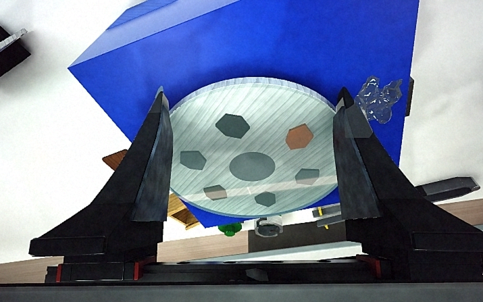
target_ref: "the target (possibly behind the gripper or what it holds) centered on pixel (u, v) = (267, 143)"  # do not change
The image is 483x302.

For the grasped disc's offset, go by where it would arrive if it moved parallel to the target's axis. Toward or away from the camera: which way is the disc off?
Away from the camera

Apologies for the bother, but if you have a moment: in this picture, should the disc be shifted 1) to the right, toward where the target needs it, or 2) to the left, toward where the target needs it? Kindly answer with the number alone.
1

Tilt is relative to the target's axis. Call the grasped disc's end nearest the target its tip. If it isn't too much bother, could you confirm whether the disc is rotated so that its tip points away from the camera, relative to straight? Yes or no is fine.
No
